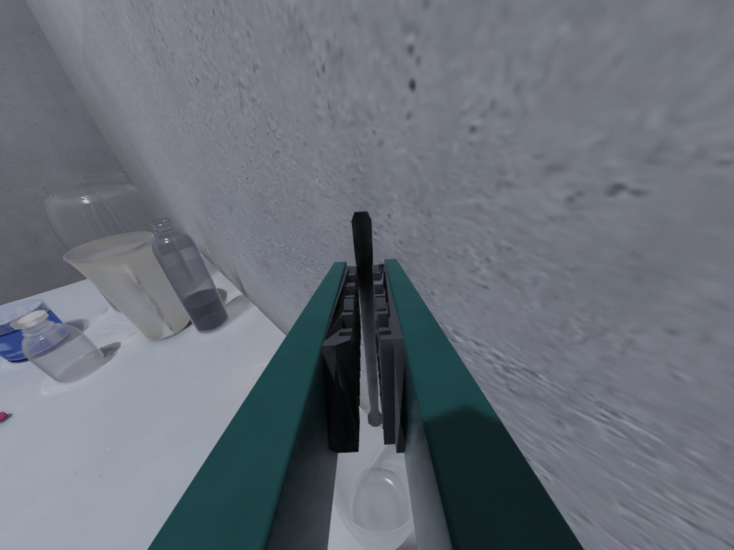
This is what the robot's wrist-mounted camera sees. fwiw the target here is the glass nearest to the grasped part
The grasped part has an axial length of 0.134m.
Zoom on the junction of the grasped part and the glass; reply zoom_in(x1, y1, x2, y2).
zoom_in(270, 320, 500, 550)
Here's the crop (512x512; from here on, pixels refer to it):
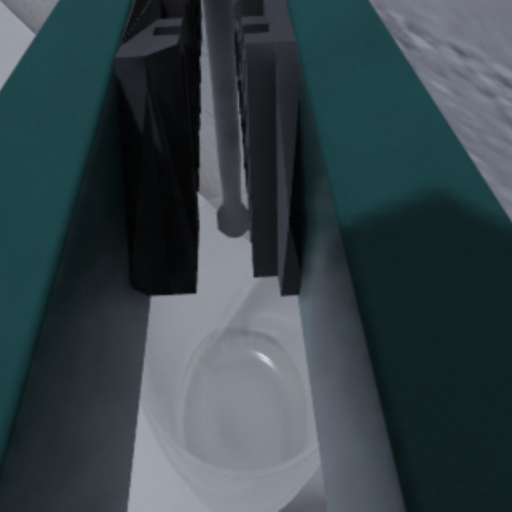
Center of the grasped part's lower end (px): [234, 236]
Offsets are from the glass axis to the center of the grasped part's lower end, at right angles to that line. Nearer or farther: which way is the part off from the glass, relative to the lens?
Farther
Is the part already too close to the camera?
No
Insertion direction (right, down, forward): [0.05, 0.84, 0.54]
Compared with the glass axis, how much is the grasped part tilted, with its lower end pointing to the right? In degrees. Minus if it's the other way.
0
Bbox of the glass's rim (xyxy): [130, 199, 354, 469]
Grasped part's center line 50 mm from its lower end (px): [227, 130]
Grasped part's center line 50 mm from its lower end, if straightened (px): [228, 124]
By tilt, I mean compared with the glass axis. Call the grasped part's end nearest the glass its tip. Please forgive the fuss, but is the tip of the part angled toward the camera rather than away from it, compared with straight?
No
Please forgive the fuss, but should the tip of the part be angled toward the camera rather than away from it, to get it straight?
Yes
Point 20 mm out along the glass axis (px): [239, 280]
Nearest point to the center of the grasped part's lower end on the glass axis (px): [238, 258]
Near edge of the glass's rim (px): [250, 471]
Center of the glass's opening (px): [241, 311]
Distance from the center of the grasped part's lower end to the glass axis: 5.6 mm
